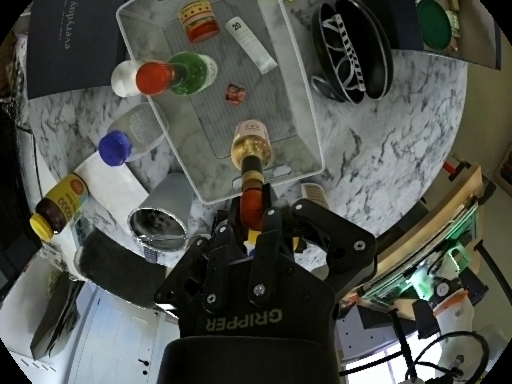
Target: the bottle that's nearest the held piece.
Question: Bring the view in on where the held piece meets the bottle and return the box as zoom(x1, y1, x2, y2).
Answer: zoom(210, 150, 310, 250)
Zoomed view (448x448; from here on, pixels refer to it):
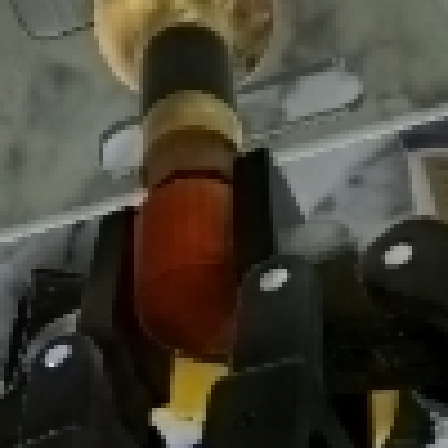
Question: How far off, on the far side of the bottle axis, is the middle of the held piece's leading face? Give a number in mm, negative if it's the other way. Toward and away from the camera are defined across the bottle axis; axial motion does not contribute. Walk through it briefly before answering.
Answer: Leading end at [197, 226], bottle at [195, 208]
Gap along the axis ≈ 2.0 mm
Pushed straight on, it lands at [197, 220]
Its miss has a component of 12.6 px away from the camera
Scale that way ≈ 4.34 px/mm
Offset = 12.6 / 4.34 = 2.9 mm
=> 2.9
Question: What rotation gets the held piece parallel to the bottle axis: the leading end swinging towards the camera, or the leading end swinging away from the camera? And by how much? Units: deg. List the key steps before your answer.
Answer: Leading end at [197, 226]
20 mm back along its center line: [196, 301]
If it were straight, that would be at [201, 298]
The difference has a component of 2.9 px away from the camera
At about 4.45 px/mm, that's 2.9 / 4.45 = 0.7 mm
Its rear end leans asin(0.7 / 20) = 2° that way, so its leading end points towards the camera
=> 2 degrees away
